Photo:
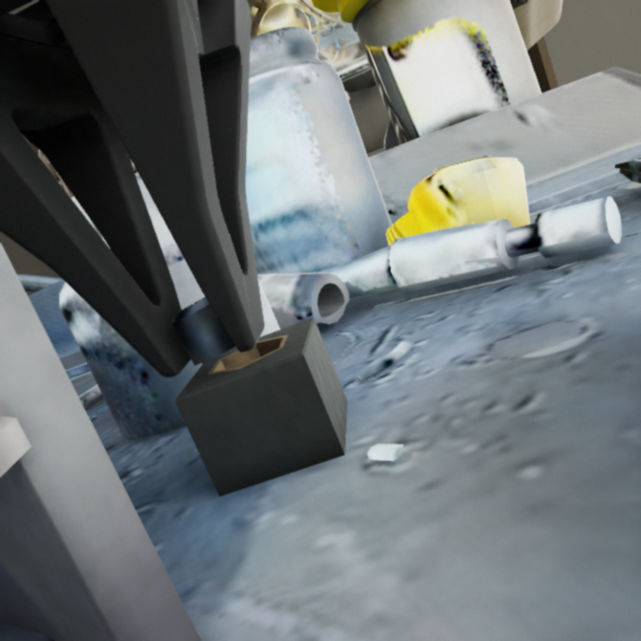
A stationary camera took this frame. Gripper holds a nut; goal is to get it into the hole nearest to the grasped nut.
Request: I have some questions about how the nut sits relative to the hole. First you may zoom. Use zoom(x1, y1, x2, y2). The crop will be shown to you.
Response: zoom(160, 240, 340, 420)
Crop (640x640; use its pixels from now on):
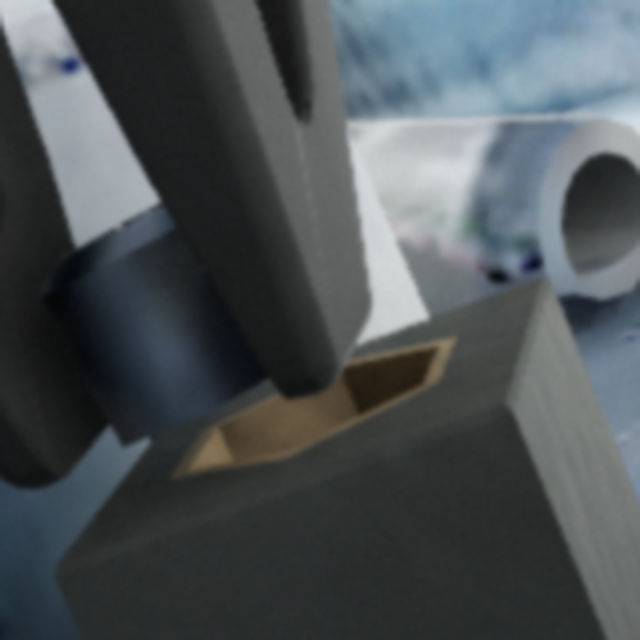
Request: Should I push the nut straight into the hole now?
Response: Not yet. Swing the nut's rear end 5° right and 5° toward the camera, pivoting on its leading end. Shift the nut 4.0 mm right and 2.4 mm toward the camera. Then guide it straight in.
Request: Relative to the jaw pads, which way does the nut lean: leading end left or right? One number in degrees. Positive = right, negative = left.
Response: 7
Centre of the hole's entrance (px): [316, 406]
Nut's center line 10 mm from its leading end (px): [161, 246]
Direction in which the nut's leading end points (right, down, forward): [0.46, 0.87, 0.14]
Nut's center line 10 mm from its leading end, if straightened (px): [175, 241]
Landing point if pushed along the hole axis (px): [255, 424]
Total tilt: 7°
